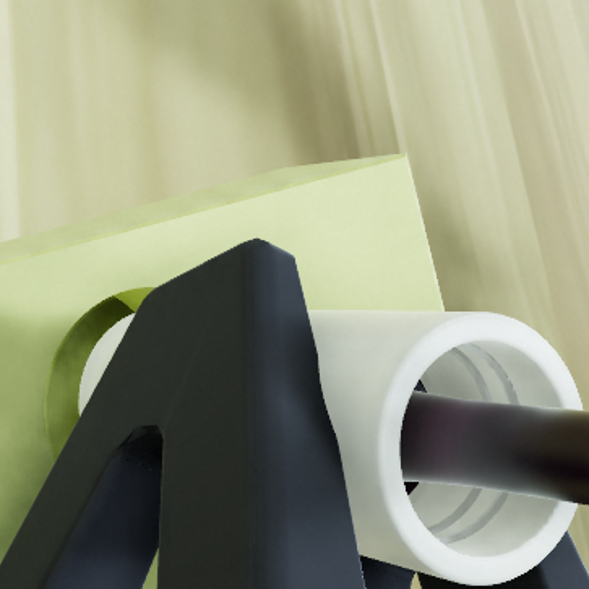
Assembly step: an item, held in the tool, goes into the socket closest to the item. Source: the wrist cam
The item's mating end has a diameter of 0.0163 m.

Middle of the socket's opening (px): (153, 404)
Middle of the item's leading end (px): (157, 400)
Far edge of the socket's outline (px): (256, 424)
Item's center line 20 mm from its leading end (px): (293, 419)
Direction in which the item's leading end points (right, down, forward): [-0.40, 0.09, 0.91]
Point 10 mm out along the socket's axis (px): (205, 414)
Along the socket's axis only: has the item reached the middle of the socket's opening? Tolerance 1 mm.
Yes
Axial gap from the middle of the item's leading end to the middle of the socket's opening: 1.0 mm
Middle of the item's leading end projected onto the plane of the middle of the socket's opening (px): (153, 399)
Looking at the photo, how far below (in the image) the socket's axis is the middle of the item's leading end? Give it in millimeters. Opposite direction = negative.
-0.4
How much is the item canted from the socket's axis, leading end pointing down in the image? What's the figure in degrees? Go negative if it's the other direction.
+1
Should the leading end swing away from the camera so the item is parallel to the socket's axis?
Yes
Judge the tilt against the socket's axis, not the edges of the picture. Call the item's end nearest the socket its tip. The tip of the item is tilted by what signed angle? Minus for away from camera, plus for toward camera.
+5°
